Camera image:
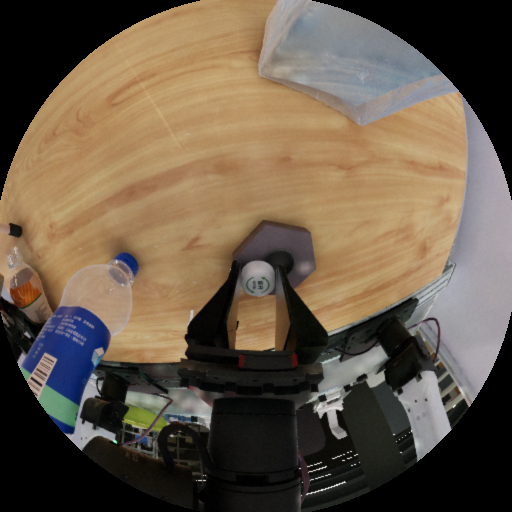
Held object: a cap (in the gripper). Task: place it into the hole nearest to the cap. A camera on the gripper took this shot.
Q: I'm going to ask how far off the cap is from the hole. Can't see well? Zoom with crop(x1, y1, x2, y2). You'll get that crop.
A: crop(190, 210, 300, 320)
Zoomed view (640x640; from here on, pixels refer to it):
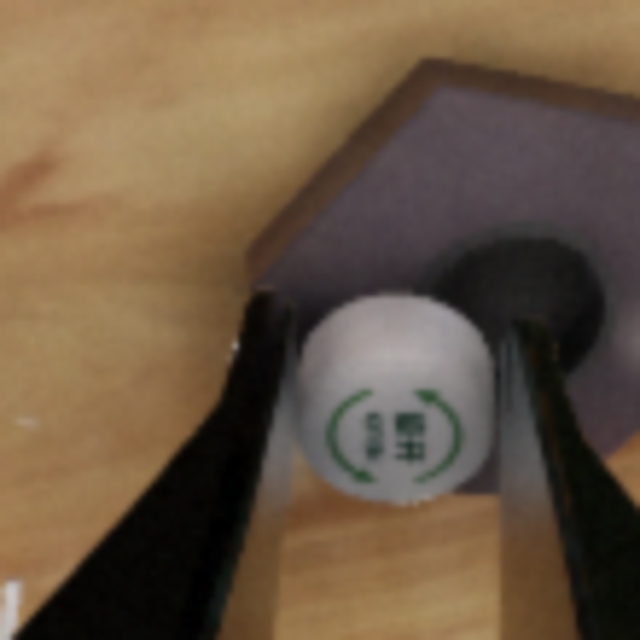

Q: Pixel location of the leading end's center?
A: (395, 373)

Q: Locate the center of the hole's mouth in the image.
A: (512, 322)

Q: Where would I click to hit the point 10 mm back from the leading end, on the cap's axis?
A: (394, 414)

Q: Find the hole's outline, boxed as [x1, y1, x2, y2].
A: [416, 237, 604, 400]

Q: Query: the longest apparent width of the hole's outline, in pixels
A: 194

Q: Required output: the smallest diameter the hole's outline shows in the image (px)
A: 156

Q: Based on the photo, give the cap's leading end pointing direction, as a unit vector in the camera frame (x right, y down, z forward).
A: [0.02, -0.54, 0.84]

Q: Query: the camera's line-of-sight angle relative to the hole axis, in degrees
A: 36

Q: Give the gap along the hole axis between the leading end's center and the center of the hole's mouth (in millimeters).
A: 4.0

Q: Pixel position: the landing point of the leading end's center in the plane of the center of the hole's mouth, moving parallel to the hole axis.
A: (391, 359)

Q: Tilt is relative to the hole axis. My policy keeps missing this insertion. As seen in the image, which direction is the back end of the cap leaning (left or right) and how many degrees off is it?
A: Left, 10 degrees

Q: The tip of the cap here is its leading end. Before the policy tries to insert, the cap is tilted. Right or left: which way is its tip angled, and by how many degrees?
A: Right, 10 degrees

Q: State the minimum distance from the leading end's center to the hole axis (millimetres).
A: 20.4
